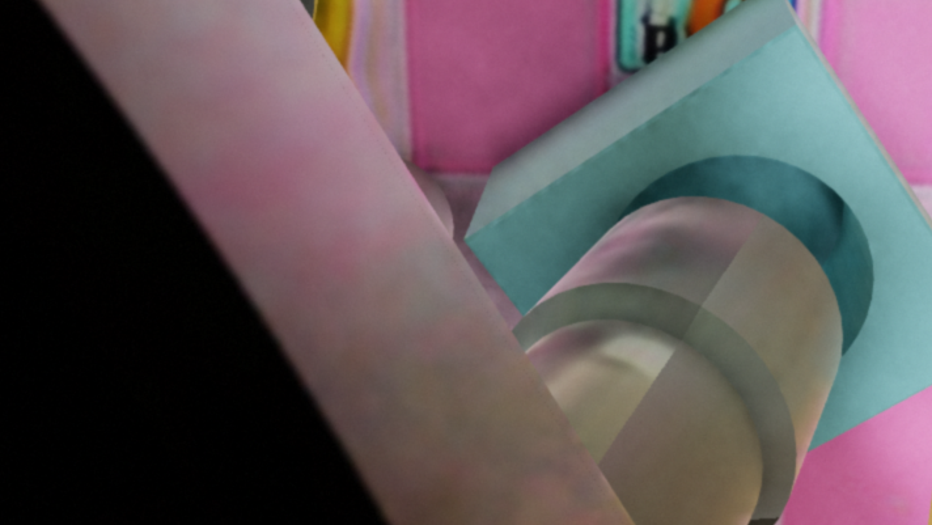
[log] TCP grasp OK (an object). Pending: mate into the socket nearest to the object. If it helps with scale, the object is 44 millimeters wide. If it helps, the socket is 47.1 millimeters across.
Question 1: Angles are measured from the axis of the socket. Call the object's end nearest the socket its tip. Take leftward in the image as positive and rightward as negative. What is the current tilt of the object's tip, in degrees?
-17°
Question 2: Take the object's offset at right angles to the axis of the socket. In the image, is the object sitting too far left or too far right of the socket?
Left
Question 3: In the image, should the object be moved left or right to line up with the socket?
Right
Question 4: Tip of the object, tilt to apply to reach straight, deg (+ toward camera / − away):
3°
